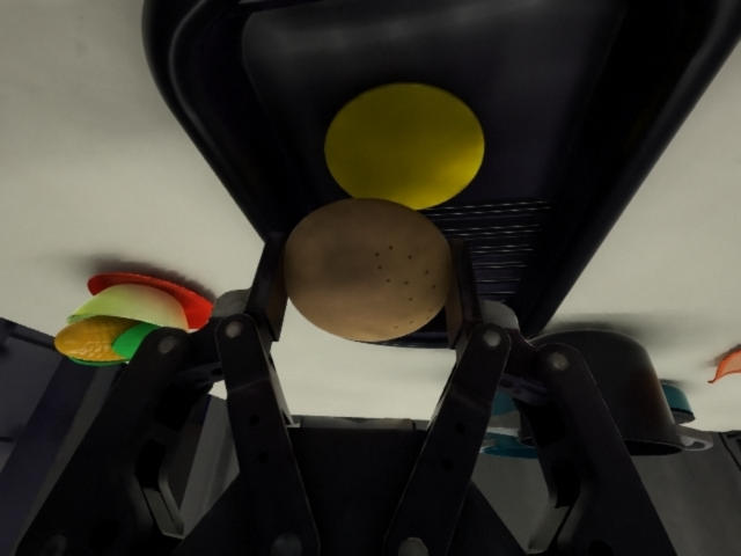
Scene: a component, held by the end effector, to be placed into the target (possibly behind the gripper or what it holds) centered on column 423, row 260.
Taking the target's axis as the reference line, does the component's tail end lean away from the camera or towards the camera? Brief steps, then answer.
If it were straight, the component would be seen about 58° from end-on
It's seen about 43° from end-on
Its tail end leans 58 - 43 = 15° towards the camera, so its leading end points away from the camera
Answer: towards
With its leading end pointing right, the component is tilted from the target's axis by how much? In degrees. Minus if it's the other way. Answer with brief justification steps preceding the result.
Leading end at [367, 266]
20 mm back along its center line: [365, 302]
If it were straight, that would be at [363, 310]
The difference has a component of 2.3 px right
At about 2.62 px/mm, that's 2.3 / 2.62 = 0.9 mm
Its tail end leans asin(0.9 / 20) = 3° that way, so its leading end points left
Answer: -3
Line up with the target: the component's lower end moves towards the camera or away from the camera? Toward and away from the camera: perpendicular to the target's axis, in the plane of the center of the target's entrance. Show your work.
Leading end at [367, 266], target at [423, 260]
Gap along the axis ≈ 16.3 mm
Pushed straight in, it lands at [370, 235]
Its miss has a component of 23.6 px towards the camera
Scale that way ≈ 1.27 px/mm
Offset = 23.6 / 1.27 = 18.6 mm
Answer: away
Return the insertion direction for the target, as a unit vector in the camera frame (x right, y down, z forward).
[0.08, -0.86, 0.51]
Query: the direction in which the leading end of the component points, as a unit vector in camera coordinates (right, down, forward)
[0.04, -0.70, 0.71]
